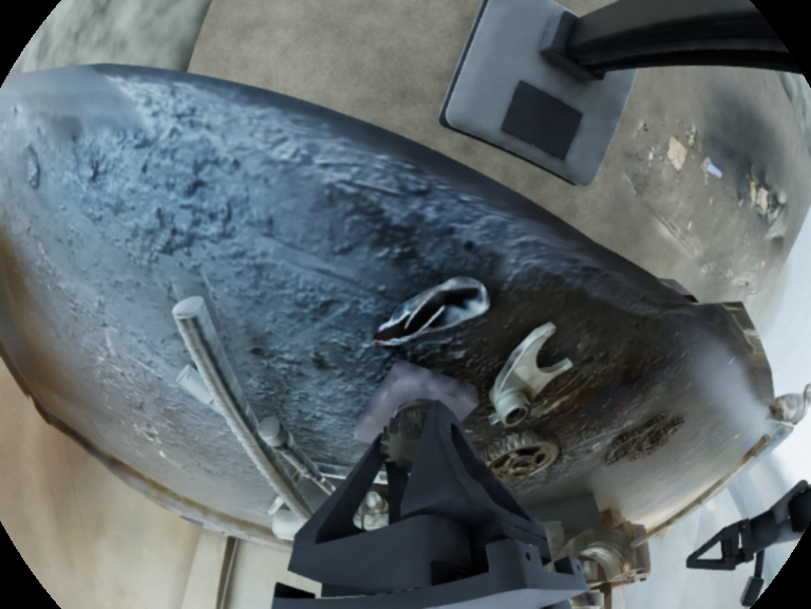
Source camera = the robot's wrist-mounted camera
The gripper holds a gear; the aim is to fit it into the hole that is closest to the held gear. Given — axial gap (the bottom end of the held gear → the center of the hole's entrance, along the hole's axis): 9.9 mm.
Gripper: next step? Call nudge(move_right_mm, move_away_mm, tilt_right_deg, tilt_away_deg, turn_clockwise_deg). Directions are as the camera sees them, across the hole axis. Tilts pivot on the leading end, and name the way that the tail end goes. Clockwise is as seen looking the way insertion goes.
nudge(0.4, 6.8, 4, 11, 0)
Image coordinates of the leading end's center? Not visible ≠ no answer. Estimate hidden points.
[420, 422]
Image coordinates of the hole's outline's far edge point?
[421, 430]
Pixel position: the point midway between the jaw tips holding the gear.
[415, 423]
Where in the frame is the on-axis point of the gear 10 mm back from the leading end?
[420, 434]
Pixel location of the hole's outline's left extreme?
[394, 416]
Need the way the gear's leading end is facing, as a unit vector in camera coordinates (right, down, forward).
[0.08, -0.37, 0.93]
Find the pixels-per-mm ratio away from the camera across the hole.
1.0
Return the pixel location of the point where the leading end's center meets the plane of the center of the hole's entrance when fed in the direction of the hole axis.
[420, 408]
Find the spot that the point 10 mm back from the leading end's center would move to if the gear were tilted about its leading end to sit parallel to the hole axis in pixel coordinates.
[421, 437]
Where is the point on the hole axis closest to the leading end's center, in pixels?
[421, 429]
